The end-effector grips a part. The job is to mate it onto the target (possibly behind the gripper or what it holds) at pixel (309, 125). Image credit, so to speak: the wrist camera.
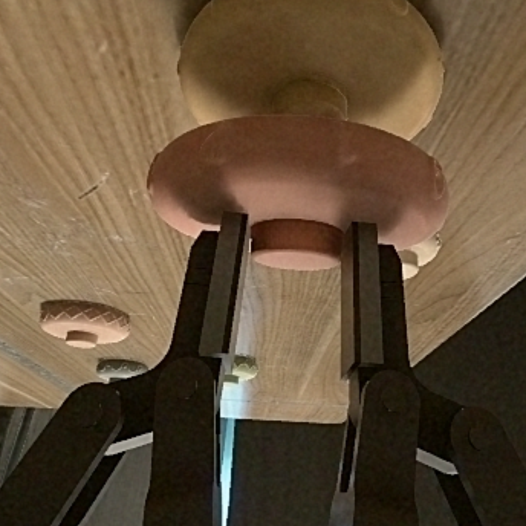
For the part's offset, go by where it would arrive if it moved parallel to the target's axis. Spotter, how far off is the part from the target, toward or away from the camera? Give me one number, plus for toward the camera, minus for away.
+8 mm

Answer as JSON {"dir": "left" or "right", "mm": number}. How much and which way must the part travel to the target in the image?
{"dir": "right", "mm": 2}

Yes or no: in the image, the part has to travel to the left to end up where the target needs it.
No

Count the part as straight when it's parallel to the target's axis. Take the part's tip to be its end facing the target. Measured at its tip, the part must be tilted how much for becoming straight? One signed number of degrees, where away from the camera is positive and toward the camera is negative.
+11°

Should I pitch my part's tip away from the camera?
Yes.

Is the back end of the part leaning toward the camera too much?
No
